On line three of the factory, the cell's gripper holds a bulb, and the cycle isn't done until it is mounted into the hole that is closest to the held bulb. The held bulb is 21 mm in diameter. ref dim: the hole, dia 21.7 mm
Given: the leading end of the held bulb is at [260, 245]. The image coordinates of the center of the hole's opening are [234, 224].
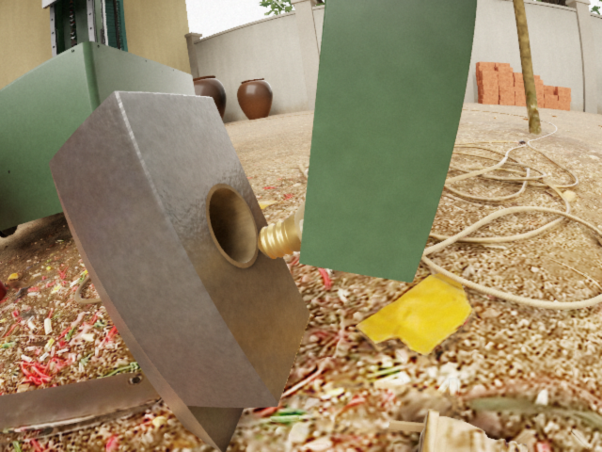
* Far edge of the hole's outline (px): [252, 220]
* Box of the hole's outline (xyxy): [209, 187, 256, 262]
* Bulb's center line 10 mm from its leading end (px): [292, 234]
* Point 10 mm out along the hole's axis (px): [265, 212]
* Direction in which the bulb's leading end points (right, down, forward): [-0.88, 0.31, 0.35]
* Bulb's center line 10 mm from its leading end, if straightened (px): [293, 235]
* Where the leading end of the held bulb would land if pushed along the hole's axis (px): [246, 250]

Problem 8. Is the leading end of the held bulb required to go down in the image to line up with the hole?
No

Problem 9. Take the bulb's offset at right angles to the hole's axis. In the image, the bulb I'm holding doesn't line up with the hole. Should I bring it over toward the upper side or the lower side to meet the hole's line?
upper

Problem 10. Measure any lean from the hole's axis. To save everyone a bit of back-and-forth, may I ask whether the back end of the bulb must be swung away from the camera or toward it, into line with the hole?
Away

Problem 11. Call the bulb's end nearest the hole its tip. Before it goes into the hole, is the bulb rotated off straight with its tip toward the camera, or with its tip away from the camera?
It's rotated with its tip away from the camera.

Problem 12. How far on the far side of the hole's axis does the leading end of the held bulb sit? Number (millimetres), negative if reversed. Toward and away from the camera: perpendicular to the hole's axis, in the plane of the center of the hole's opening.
1.3

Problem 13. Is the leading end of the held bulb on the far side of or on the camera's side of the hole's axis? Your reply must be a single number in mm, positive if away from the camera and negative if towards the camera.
1.3
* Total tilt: 2°
